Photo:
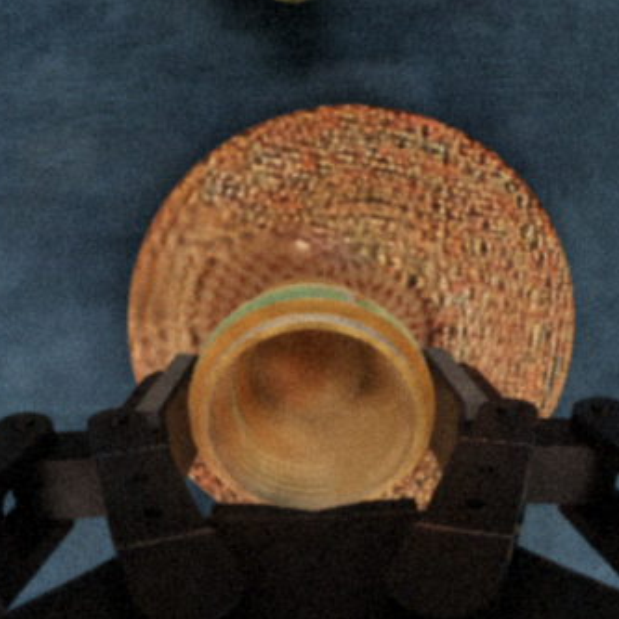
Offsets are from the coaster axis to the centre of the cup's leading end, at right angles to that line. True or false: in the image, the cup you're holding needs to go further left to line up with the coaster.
False
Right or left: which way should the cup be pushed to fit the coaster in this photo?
It should be pushed to the right.
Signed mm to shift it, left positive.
-14.3 mm
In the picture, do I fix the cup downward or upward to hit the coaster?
Fix it upward in the picture.
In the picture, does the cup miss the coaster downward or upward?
It misses downward in the picture.
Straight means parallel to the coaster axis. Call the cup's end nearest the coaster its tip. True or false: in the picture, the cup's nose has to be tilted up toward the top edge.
False
